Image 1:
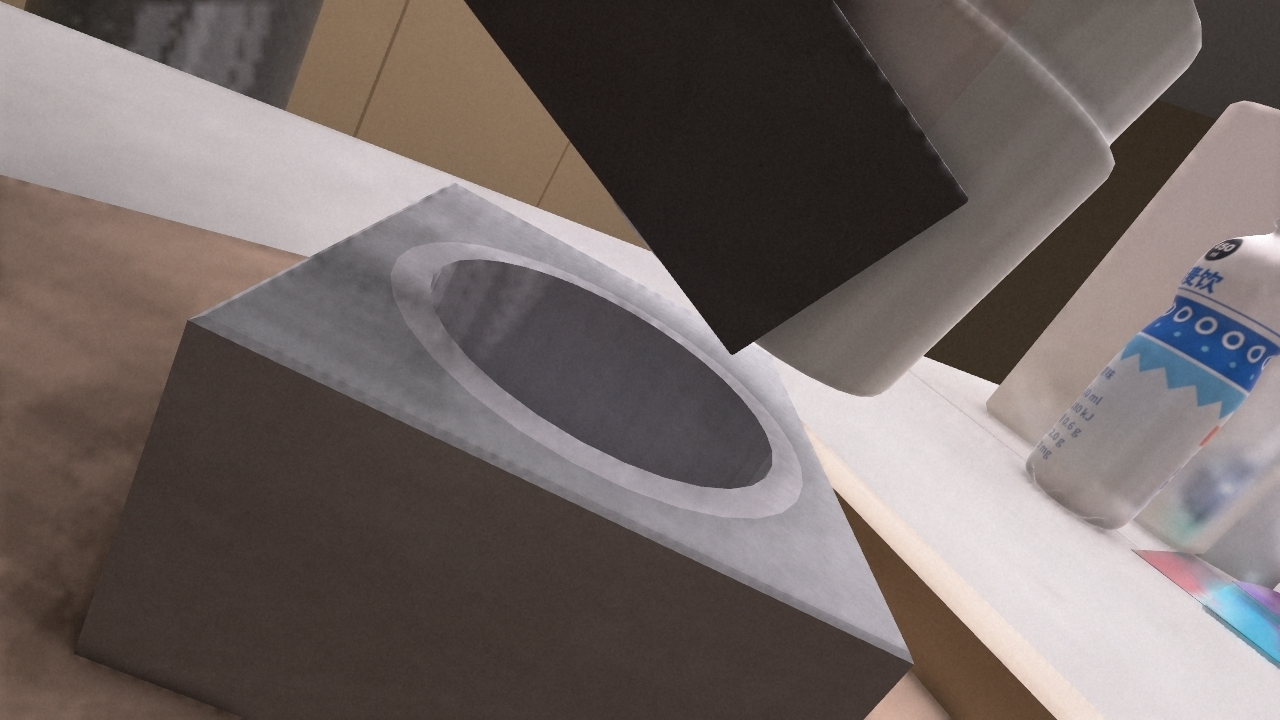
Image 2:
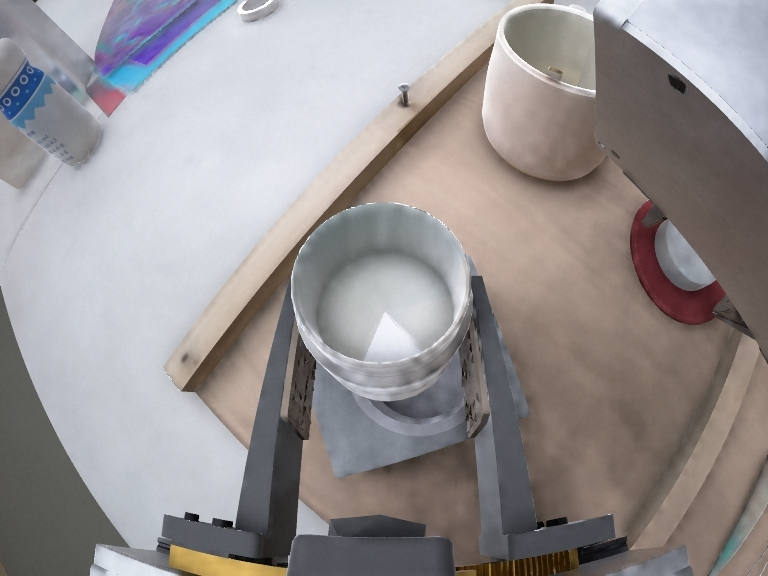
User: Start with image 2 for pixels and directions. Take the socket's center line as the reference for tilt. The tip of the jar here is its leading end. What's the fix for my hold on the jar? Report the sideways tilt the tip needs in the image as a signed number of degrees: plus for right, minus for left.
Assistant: 5°

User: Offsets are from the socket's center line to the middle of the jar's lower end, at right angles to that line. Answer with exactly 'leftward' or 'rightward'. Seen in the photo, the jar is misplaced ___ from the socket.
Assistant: leftward

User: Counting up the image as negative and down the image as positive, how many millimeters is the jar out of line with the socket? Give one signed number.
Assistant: -9 mm

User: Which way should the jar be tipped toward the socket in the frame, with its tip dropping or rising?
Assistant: rising

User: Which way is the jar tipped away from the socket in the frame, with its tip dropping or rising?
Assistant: dropping
